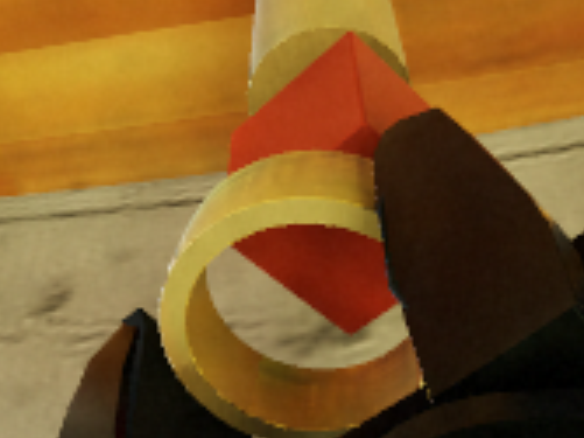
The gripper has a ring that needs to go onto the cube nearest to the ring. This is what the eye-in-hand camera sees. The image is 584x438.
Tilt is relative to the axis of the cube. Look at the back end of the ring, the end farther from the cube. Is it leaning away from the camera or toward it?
Toward it

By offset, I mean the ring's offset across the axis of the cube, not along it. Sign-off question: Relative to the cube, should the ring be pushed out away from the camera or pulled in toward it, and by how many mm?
In toward the camera, 2 mm

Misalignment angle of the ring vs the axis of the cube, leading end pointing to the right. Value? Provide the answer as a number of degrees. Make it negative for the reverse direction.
5

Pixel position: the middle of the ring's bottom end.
(319, 277)

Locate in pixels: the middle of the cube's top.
(357, 241)

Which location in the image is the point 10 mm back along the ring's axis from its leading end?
(313, 315)

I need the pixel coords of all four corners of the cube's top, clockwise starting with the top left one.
(218, 240), (365, 121), (493, 239), (350, 339)

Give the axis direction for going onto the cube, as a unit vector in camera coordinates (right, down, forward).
[0.04, -0.43, 0.90]

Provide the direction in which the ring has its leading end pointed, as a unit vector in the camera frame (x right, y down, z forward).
[0.14, -0.28, 0.95]

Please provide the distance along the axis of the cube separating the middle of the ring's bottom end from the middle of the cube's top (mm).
6

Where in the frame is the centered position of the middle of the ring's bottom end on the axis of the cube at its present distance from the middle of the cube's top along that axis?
(360, 266)

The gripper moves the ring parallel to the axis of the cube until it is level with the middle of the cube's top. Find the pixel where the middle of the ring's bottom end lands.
(318, 252)

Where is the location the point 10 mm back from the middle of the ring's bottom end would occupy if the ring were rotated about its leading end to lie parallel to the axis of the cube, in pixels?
(320, 324)
